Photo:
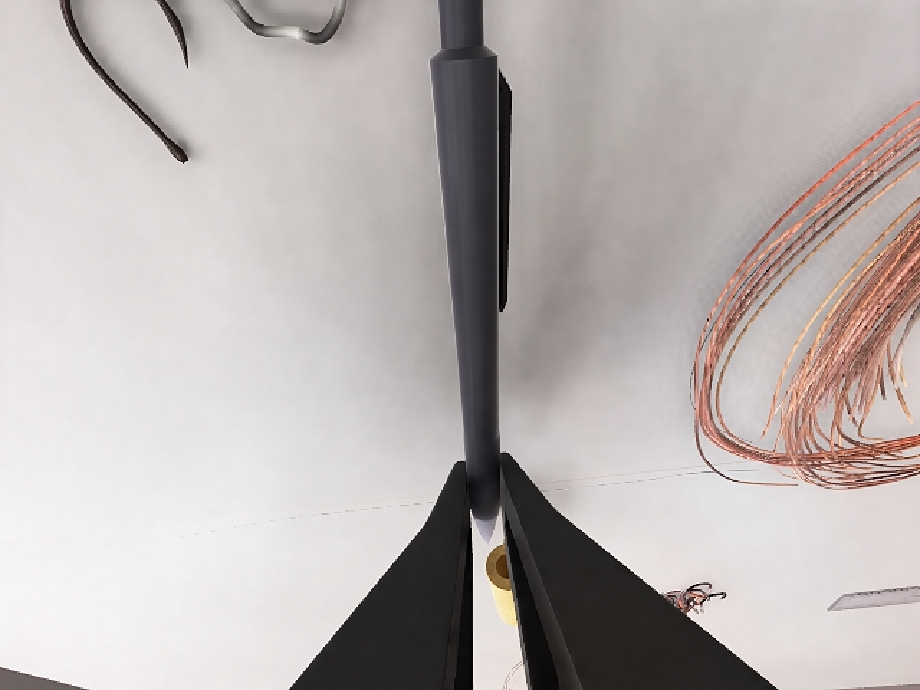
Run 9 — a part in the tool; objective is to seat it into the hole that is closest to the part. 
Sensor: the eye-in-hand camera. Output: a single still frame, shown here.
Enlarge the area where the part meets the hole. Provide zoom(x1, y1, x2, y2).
zoom(410, 450, 560, 600)
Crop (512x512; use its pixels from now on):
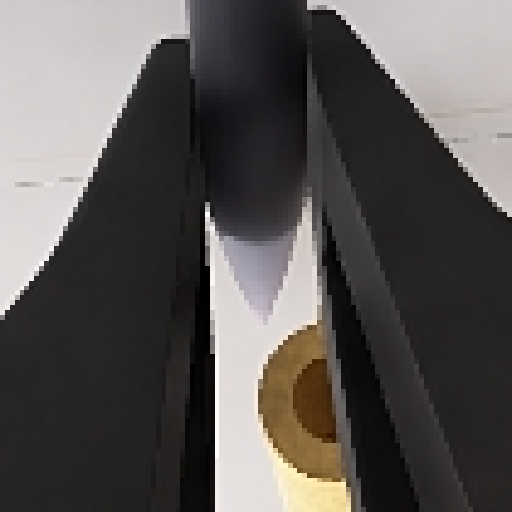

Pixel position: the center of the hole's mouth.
(331, 398)

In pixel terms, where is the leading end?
(261, 322)

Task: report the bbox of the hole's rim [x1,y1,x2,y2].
[291, 355, 371, 443]

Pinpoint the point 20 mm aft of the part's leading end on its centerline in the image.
(258, 222)

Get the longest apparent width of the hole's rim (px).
88 px

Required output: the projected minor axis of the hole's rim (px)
79 px

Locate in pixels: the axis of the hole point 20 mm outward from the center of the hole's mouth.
(315, 316)

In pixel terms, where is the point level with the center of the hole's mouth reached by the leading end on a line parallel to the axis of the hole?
(277, 382)

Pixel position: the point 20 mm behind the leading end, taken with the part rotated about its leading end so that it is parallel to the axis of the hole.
(237, 226)

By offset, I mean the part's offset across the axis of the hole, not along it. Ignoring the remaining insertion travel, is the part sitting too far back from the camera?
Yes.

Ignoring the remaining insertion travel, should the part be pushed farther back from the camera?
No.
